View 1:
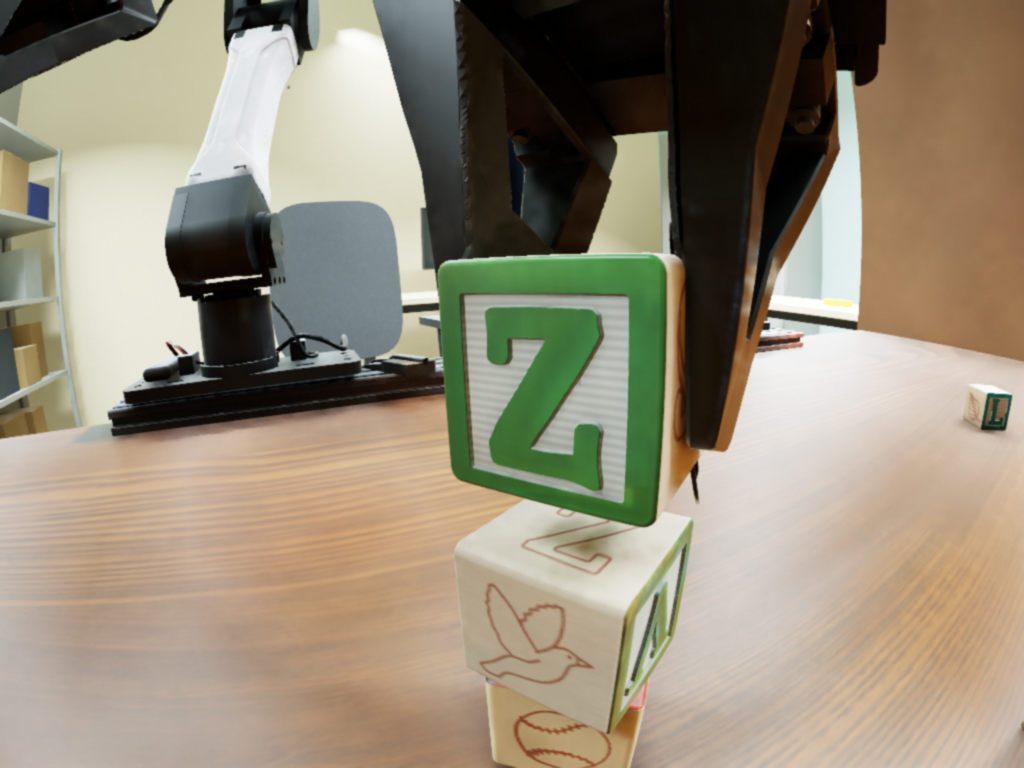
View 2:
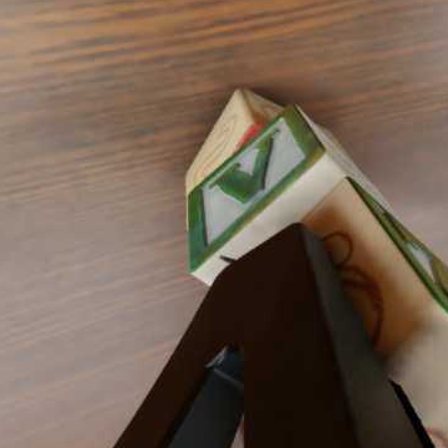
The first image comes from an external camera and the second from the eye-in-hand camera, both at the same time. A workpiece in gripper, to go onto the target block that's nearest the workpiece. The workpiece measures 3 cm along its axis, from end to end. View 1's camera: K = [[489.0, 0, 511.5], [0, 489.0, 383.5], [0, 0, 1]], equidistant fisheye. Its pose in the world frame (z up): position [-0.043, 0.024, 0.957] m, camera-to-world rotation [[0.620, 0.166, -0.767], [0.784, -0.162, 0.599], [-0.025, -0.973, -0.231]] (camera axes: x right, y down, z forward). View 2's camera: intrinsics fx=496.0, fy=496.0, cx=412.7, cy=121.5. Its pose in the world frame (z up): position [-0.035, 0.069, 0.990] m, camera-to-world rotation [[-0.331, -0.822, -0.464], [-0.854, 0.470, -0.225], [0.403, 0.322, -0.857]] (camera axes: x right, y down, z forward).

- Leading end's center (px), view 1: (592, 463)
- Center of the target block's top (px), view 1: (581, 531)
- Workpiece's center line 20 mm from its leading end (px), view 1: (592, 331)
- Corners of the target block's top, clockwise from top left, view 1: (450, 543), (549, 480), (696, 515), (628, 610)
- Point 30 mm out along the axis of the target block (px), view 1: (584, 350)
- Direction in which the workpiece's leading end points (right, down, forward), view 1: [0.04, 0.97, 0.24]
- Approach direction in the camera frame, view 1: [0.02, 0.97, 0.23]
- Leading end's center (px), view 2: (335, 297)
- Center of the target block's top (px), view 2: (318, 262)
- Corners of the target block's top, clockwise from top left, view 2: (187, 275), (326, 151), (425, 251), (312, 358)
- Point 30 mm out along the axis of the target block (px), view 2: (375, 395)
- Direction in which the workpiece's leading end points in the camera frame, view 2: [-0.42, -0.32, 0.85]
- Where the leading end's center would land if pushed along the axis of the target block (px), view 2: (315, 250)
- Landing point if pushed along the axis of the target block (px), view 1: (589, 538)
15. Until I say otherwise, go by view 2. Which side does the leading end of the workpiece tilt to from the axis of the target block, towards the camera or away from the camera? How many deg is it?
0°
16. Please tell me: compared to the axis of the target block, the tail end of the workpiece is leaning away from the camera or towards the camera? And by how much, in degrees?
0°
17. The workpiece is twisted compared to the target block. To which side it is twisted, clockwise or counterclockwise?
Counterclockwise
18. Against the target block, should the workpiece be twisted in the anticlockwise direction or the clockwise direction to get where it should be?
clockwise
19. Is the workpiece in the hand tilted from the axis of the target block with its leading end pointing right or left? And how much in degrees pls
1° left
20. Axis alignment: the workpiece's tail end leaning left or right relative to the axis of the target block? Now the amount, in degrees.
1° right
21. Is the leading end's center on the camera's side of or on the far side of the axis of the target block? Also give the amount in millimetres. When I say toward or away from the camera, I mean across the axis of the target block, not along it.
2 mm to the camera's side
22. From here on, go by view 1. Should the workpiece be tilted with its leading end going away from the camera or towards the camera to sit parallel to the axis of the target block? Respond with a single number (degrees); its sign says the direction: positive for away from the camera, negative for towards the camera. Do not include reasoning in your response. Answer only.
-1
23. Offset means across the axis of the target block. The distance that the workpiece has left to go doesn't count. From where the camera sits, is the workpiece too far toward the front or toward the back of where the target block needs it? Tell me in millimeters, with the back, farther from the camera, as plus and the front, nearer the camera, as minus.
-2 mm
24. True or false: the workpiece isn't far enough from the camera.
True
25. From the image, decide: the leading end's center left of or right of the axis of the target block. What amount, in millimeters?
1 mm right
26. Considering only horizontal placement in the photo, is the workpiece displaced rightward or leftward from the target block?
It's displaced rightward.
